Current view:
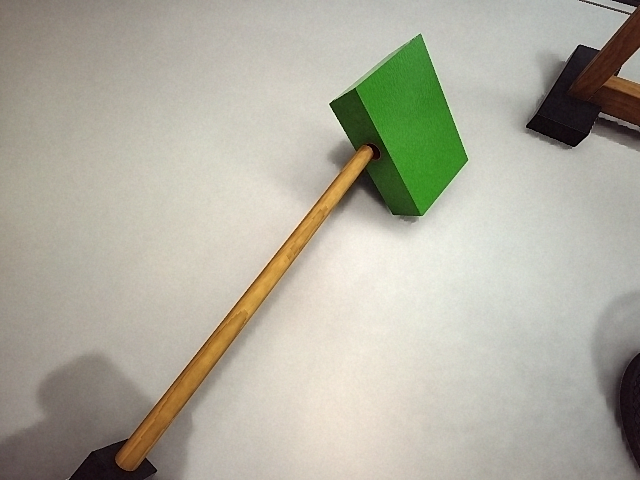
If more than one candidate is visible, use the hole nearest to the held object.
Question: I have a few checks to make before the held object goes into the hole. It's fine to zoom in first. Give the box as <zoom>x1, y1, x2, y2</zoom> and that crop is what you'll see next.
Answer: <zoom>300, 90, 400, 190</zoom>
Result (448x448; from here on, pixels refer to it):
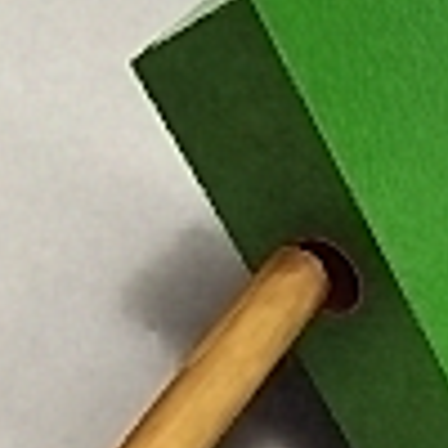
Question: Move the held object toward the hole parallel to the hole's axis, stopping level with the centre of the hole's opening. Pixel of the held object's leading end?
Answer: (307, 265)
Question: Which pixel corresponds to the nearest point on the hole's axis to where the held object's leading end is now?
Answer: (321, 280)
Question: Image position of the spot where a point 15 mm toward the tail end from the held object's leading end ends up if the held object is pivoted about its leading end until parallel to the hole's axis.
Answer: (223, 347)
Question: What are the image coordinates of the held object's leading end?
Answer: (304, 269)
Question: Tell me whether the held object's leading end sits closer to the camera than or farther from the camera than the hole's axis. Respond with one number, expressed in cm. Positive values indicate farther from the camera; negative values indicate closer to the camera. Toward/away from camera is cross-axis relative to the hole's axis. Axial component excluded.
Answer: 0.09
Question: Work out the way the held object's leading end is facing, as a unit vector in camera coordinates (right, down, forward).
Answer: [0.56, -0.76, 0.34]
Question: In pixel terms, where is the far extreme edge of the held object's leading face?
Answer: (287, 285)
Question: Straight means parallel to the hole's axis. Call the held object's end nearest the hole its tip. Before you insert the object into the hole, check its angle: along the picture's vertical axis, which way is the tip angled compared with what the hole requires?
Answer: Up
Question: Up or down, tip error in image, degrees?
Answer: Up 7°
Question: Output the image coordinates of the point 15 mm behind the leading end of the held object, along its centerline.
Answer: (237, 355)
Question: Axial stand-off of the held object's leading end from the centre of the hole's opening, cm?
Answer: 0.07 cm
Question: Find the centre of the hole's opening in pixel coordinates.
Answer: (324, 276)
